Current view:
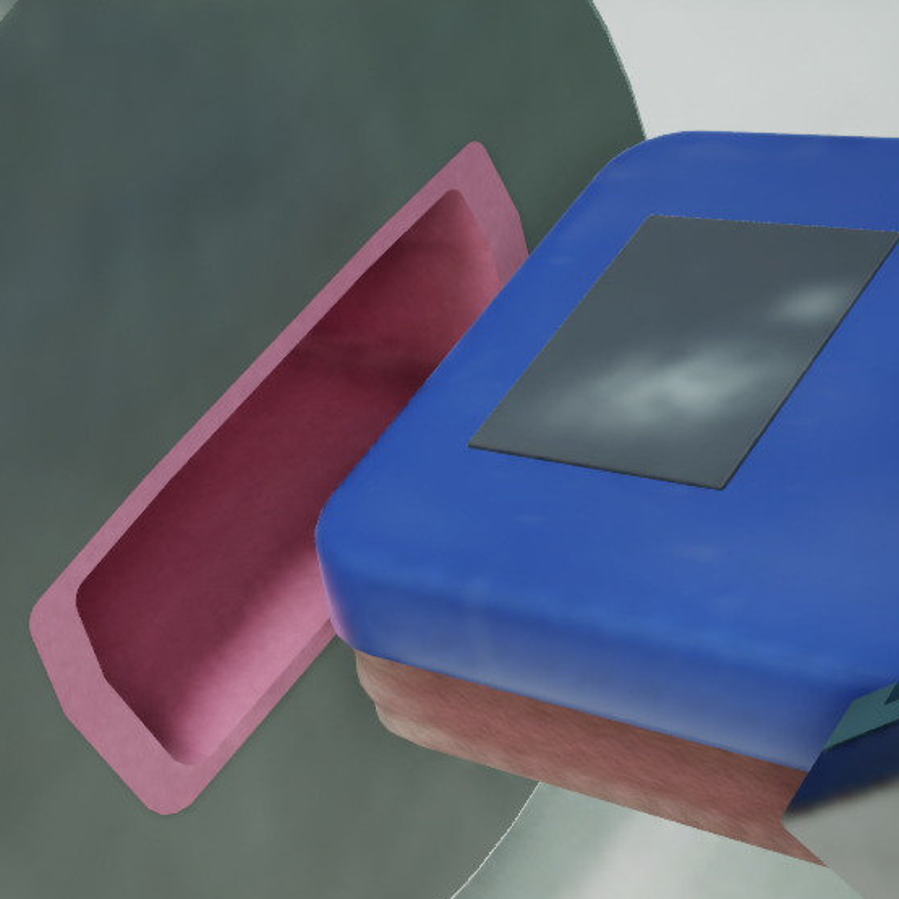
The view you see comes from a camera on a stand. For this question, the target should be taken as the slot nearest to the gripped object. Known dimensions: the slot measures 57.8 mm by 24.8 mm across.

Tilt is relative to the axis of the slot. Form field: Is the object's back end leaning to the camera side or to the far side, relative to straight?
The back end leans 3.7° to the far side.

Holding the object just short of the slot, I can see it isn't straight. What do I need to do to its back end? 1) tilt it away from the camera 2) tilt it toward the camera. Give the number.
2

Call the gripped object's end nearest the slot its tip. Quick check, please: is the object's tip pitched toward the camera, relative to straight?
Yes

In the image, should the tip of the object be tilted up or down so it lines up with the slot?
up

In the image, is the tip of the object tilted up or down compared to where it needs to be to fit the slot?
down

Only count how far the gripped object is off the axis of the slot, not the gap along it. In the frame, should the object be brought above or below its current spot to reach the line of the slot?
Below
